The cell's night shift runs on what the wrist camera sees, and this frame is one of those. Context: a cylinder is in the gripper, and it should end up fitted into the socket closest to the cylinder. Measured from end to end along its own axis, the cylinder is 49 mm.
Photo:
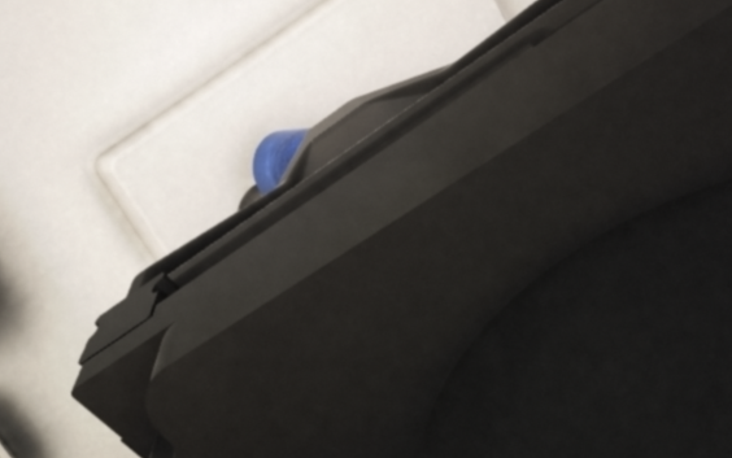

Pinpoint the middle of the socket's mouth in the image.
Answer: x=271, y=217

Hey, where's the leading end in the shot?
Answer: x=283, y=167

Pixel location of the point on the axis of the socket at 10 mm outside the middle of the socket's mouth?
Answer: x=291, y=220

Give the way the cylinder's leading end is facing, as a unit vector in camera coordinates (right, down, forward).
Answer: [-0.42, 0.01, 0.91]

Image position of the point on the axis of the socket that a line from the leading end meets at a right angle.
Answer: x=290, y=220

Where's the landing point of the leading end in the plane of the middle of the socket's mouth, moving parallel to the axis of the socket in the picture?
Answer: x=264, y=166

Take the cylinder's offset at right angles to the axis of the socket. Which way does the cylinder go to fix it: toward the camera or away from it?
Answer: Away from the camera, 3.0 mm.

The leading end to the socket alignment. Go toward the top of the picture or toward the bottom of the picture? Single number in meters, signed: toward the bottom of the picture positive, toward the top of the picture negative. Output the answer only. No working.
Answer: 0.0110

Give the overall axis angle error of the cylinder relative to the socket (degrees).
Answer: 1
